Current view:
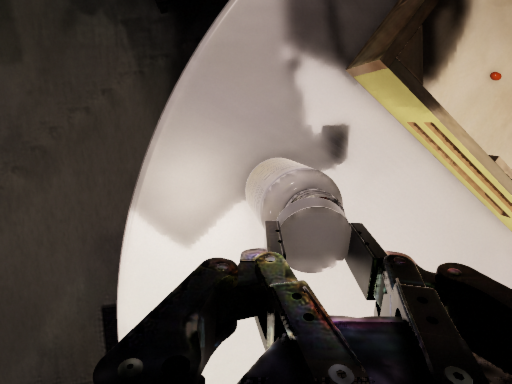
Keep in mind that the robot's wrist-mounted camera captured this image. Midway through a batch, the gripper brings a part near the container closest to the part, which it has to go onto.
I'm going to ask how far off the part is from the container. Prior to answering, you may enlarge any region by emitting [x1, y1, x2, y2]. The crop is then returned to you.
[190, 140, 360, 310]
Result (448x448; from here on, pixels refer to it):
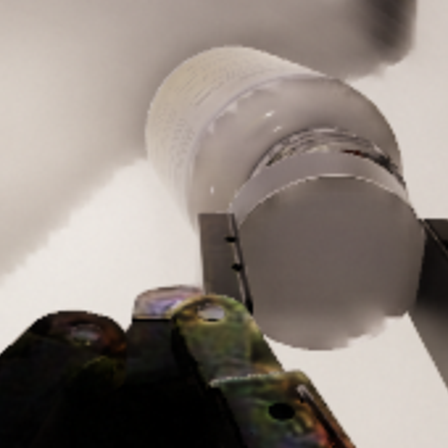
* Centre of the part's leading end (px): (317,238)
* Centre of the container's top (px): (337,221)
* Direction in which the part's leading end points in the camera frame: [-0.01, -0.39, 0.92]
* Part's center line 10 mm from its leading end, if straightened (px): (336,256)
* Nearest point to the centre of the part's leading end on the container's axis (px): (355,236)
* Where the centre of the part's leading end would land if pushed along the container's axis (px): (300,223)
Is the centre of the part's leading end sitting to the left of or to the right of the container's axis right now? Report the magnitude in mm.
Left, 8.3 mm
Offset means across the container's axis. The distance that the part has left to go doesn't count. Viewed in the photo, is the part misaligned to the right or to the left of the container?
Left
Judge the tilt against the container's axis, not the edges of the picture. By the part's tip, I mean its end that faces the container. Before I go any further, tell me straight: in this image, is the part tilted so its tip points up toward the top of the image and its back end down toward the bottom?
Yes
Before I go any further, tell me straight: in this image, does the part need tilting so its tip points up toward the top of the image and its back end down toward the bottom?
No
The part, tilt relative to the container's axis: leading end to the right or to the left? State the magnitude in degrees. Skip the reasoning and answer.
Right, 11°
